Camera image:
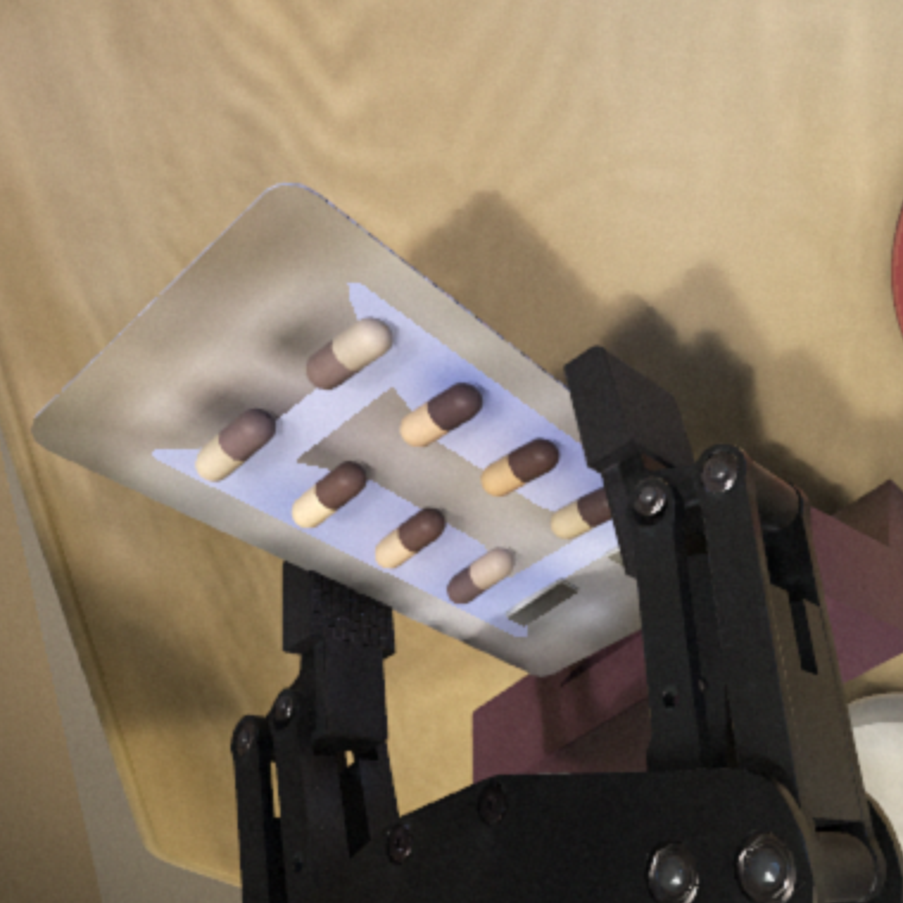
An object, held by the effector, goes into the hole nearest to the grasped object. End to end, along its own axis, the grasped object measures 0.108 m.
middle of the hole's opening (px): (648, 624)
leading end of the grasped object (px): (656, 620)
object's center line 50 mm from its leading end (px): (475, 514)
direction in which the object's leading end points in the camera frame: [0.63, 0.49, 0.60]
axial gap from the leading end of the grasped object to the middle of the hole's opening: 8 mm
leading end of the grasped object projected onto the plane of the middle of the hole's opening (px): (684, 631)
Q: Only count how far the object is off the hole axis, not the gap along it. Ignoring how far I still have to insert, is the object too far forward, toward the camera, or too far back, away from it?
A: It's too far forward.
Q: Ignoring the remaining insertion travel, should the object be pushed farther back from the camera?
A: Yes.
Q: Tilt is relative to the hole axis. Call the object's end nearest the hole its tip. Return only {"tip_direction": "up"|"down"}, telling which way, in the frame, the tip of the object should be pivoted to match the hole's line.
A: {"tip_direction": "up"}
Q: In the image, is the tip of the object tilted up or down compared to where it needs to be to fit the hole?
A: down
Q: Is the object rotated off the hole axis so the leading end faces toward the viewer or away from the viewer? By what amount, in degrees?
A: away, 7°
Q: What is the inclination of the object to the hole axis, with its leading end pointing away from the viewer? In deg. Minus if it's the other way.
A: 7
